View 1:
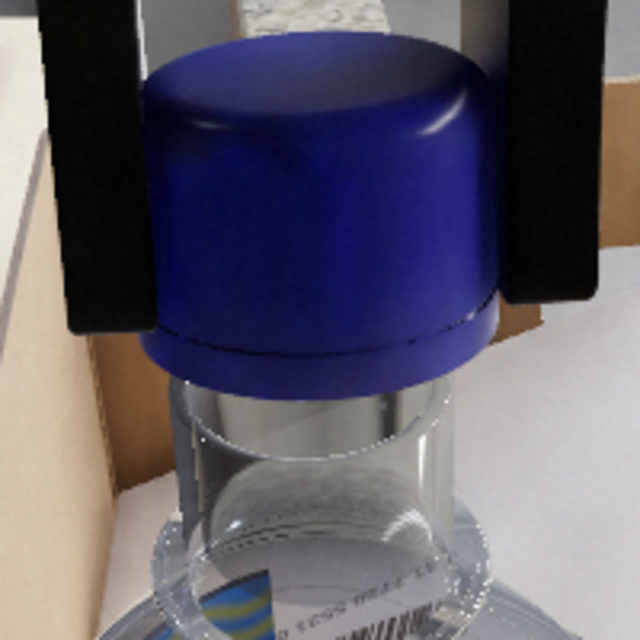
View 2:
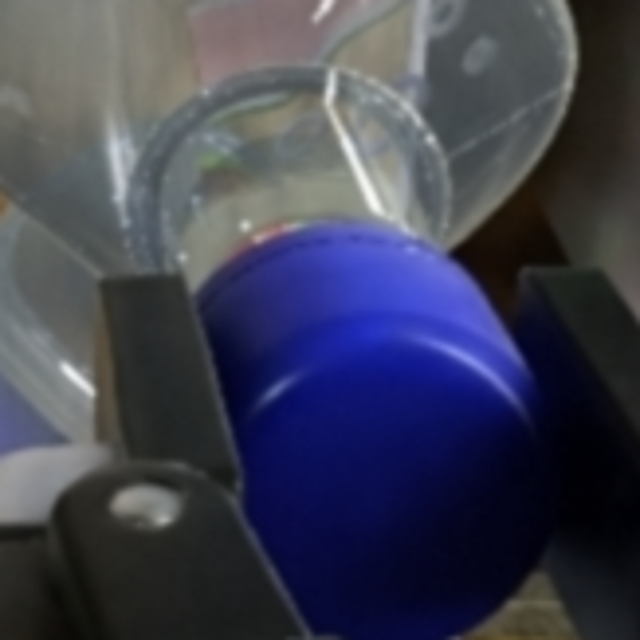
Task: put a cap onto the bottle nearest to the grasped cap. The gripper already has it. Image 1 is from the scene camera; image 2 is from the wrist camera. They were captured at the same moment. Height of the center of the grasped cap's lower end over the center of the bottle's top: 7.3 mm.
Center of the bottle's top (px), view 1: [309, 381]
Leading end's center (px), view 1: [315, 322]
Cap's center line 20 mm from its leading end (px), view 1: [307, 96]
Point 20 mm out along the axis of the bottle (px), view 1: [299, 184]
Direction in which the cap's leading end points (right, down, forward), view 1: [0.09, 0.90, 0.44]
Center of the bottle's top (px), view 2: [314, 324]
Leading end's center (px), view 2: [332, 385]
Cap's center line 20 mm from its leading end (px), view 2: [376, 494]
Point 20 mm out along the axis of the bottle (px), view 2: [347, 458]
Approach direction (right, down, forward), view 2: [-0.04, -0.44, 0.90]
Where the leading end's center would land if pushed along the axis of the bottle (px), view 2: [320, 339]
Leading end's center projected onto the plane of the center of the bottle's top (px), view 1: [318, 391]
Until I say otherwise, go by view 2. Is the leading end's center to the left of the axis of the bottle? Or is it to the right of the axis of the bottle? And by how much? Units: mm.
0 mm
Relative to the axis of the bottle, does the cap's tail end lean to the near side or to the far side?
Near side
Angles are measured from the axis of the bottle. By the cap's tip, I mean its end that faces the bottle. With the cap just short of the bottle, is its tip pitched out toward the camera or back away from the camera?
Back away from the camera
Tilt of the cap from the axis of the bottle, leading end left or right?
Left
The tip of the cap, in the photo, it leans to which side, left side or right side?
left
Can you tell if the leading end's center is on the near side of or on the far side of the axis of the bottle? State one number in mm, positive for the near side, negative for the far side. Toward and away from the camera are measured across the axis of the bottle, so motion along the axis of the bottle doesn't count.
-2
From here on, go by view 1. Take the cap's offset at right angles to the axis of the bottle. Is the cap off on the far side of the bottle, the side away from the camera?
No
